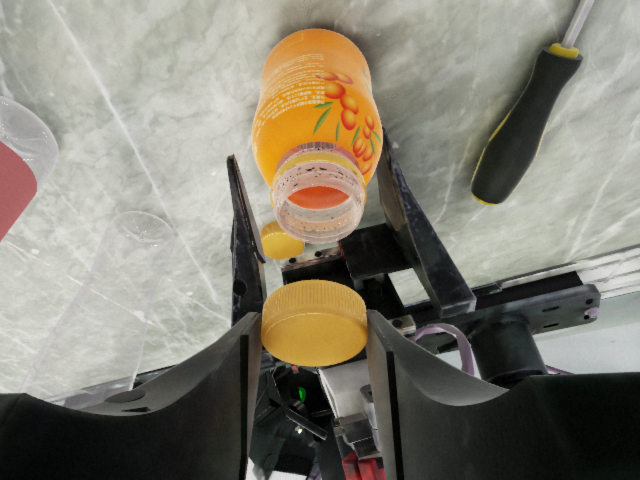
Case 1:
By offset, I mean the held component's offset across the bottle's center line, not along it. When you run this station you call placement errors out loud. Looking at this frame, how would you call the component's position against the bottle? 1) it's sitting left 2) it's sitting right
1
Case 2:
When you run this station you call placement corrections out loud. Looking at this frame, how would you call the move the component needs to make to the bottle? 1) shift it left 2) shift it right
2
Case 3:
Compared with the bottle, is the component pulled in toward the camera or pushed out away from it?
Pushed out
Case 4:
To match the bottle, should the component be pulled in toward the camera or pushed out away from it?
Pulled in
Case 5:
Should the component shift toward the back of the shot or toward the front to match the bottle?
Toward the front
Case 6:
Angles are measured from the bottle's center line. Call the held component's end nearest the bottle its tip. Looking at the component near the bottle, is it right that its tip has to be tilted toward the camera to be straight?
Yes
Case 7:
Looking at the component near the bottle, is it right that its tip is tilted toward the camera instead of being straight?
No
